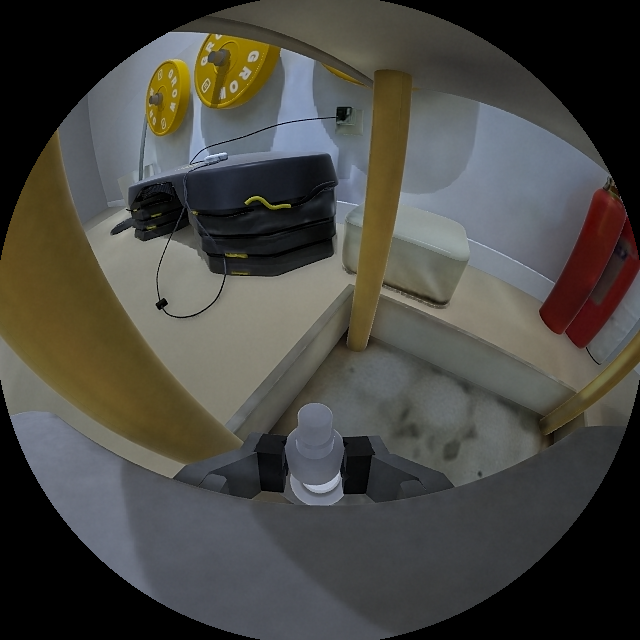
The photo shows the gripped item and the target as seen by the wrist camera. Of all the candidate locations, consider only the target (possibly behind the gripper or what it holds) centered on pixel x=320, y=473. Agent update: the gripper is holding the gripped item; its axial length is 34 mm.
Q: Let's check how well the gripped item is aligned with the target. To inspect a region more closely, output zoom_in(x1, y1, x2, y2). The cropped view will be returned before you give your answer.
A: zoom_in(250, 380, 380, 510)
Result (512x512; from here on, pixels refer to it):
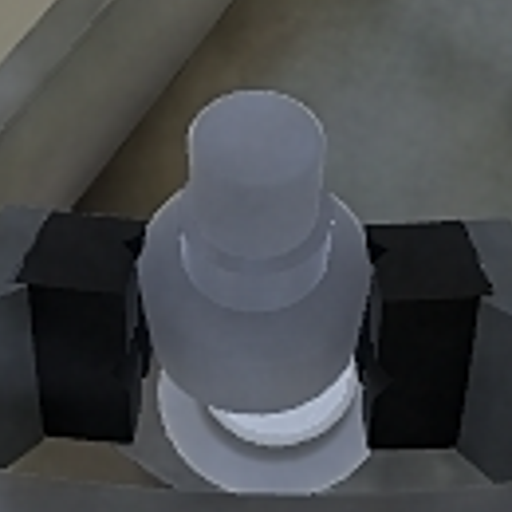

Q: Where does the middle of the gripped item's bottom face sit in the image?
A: (254, 323)

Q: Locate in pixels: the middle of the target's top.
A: (278, 369)

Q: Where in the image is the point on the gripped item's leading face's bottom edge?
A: (253, 415)

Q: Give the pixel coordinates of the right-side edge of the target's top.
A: (355, 367)

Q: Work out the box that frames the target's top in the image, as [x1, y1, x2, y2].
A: [202, 299, 354, 439]

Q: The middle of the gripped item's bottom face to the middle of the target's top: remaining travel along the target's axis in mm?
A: Can't tell exactly from nearly end-on: roughly 2 to 13 mm. A side view would settle it.

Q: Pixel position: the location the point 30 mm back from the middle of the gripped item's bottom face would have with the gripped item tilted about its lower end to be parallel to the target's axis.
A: (249, 274)

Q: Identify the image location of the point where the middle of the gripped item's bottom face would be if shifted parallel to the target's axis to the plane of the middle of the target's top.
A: (254, 327)

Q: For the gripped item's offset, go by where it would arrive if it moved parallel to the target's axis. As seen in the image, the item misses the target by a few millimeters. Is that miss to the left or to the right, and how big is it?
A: To the left, 2.6 mm

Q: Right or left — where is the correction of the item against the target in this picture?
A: Right

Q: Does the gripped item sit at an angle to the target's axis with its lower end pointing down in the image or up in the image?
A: Down

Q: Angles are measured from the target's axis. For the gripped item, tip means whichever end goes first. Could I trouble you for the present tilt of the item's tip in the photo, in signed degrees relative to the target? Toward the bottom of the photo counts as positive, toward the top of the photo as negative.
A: +18.7°

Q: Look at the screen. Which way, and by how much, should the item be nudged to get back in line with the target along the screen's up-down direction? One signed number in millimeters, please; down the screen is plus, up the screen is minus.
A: +4.8 mm

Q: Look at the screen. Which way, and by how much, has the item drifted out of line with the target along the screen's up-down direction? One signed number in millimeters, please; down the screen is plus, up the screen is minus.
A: -4.8 mm

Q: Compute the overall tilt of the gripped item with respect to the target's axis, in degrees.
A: 18.7°
